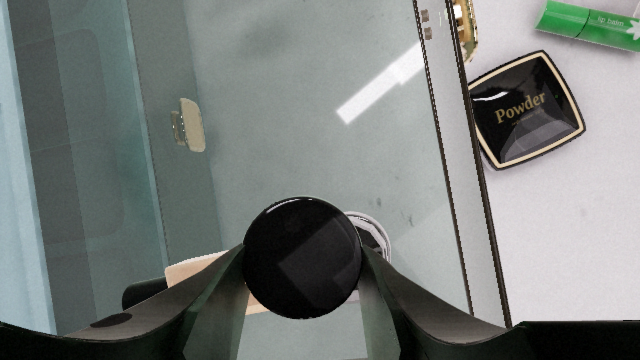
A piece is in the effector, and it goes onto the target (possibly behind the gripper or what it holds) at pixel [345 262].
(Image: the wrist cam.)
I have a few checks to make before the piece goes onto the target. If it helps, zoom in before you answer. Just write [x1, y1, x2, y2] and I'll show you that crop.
[240, 100, 490, 350]
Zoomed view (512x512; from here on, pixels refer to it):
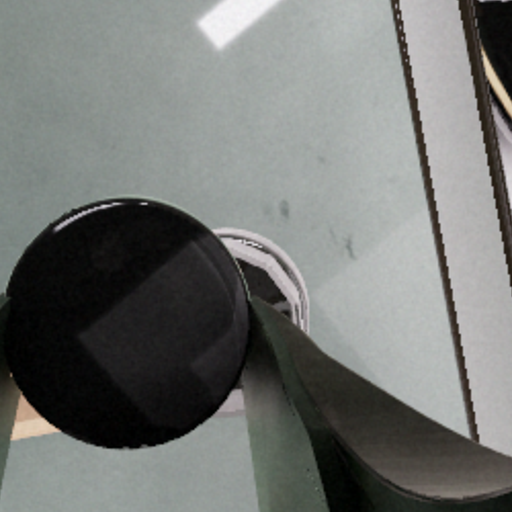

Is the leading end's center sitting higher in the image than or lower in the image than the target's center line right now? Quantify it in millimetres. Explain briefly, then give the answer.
Leading end at [130, 307], target at [215, 332]
Gap along the axis ≈ 20.6 mm
Pushed straight on, it lands at [150, 289]
Its miss has a component of 40.6 px toward the top of the picture
Scale that way ≈ 4.38 px/mm
Offset = 40.6 / 4.38 = 9.3 mm
Final answer: 9.3 mm higher

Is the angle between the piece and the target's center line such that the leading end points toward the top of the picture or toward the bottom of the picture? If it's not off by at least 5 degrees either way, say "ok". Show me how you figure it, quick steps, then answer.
Leading end at [130, 307]
10 mm back along its center line: [128, 315]
If it were straight, that would be at [117, 317]
The difference has a component of 1.6 px toward the top of the picture
At about 5.27 px/mm, that's 1.6 / 5.27 = 0.3 mm
Its rear end leans asin(0.3 / 10) = 2° that way, so its leading end points toward the bottom of the picture
Final answer: ok

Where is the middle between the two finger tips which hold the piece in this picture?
[128, 283]

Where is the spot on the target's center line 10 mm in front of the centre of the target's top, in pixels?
[209, 343]

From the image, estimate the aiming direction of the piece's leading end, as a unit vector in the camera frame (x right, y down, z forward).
[-0.01, 0.03, 1.00]

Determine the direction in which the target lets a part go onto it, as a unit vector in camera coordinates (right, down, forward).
[0.19, 0.00, 0.98]
